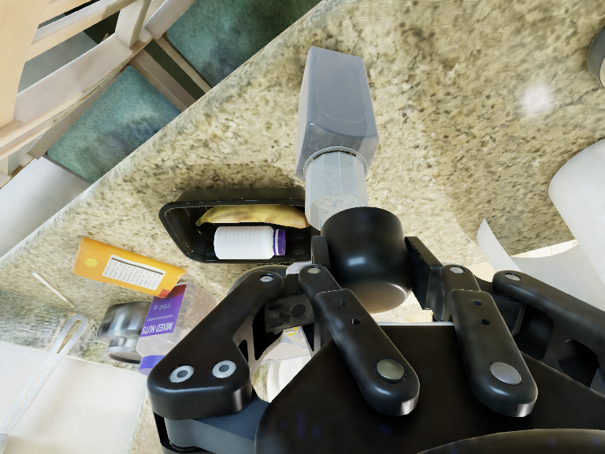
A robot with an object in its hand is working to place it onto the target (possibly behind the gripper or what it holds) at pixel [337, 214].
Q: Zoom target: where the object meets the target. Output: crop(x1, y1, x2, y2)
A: crop(240, 150, 420, 330)
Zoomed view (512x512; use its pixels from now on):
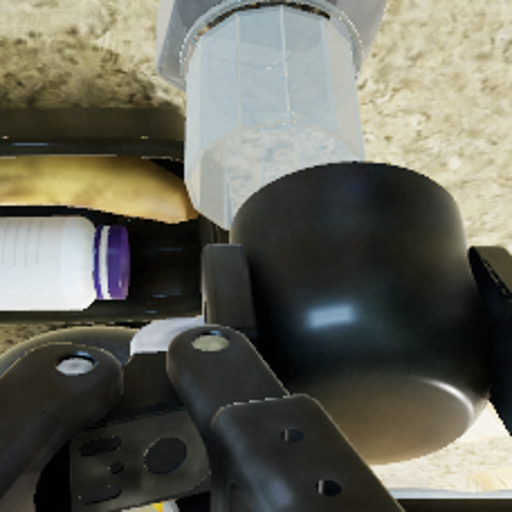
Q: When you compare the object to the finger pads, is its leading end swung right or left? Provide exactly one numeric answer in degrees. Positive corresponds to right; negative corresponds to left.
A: 2
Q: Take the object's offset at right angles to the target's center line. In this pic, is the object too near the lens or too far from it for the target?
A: Too near
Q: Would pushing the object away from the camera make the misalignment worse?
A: No
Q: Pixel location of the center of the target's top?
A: (276, 183)
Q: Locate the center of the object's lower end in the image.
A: (343, 237)
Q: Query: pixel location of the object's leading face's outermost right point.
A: (462, 229)
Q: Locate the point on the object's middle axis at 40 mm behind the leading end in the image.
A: (361, 420)
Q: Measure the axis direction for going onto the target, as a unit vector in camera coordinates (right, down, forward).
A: [0.03, -0.79, 0.61]
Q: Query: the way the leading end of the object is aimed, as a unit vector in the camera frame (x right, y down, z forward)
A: [0.04, -0.79, 0.61]
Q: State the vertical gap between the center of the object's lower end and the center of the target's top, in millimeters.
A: 18.9 mm
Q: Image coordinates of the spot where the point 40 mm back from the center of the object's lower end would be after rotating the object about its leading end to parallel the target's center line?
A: (363, 420)
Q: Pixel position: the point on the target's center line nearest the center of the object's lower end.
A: (280, 253)
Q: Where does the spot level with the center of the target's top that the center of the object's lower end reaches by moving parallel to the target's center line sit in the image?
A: (336, 166)
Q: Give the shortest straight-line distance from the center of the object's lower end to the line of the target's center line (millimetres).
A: 13.7 mm
